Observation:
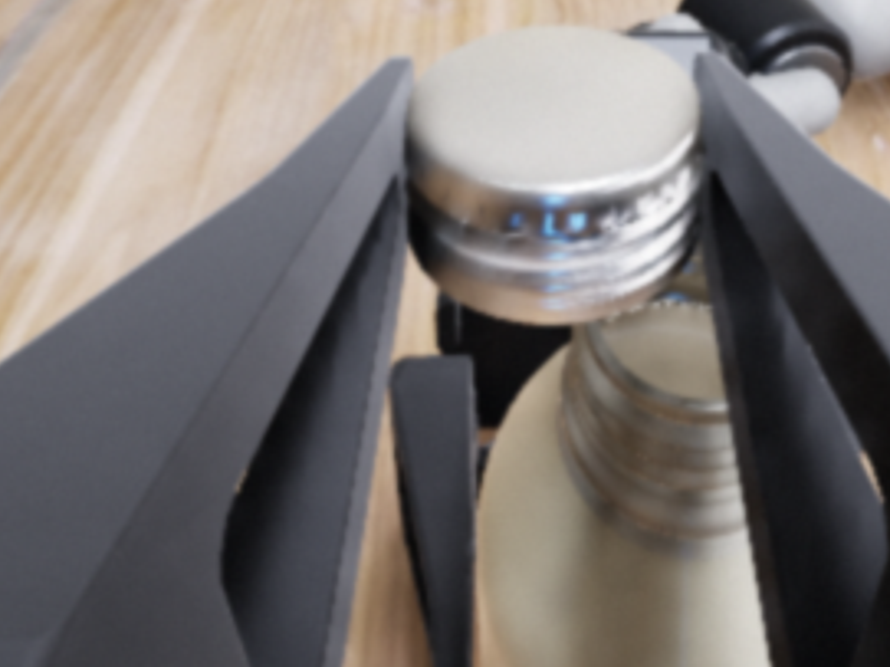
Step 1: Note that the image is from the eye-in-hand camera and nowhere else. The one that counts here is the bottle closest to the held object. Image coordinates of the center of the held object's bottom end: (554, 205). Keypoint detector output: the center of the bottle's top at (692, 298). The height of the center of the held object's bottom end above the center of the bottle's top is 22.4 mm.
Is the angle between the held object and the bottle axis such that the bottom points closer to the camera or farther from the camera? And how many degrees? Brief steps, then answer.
Bottom at (554, 205)
10 mm back along its center line: (554, 139)
If it were straight, that would be at (555, 146)
The difference has a component of 7.5 px farther from the camera
At about 5.7 px/mm, that's 7.5 / 5.7 = 1.3 mm
Its tail end leans asin(1.3 / 10) = 7° that way, so its bottom points closer to the camera
=> 7° closer

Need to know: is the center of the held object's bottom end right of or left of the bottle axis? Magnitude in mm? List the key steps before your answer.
Bottom at (554, 205), bottle at (692, 298)
Gap along the axis ≈ 22.4 mm
Pushed straight on, it lands at (553, 322)
Its miss has a component of 138.0 px left
Scale that way ≈ 6.92 px/mm
Offset = 138.0 / 6.92 = 19.9 mm
=> 19.9 mm left

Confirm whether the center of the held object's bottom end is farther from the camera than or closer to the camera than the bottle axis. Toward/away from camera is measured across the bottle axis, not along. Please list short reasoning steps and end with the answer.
Bottom at (554, 205), bottle at (692, 298)
Gap along the axis ≈ 22.4 mm
Pushed straight on, it lands at (553, 322)
Its miss has a component of 38.1 px closer to the camera
Scale that way ≈ 6.2 px/mm
Offset = 38.1 / 6.2 = 6.1 mm
=> closer

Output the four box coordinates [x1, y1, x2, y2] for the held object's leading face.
[406, 119, 700, 324]

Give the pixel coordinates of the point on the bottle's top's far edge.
(690, 209)
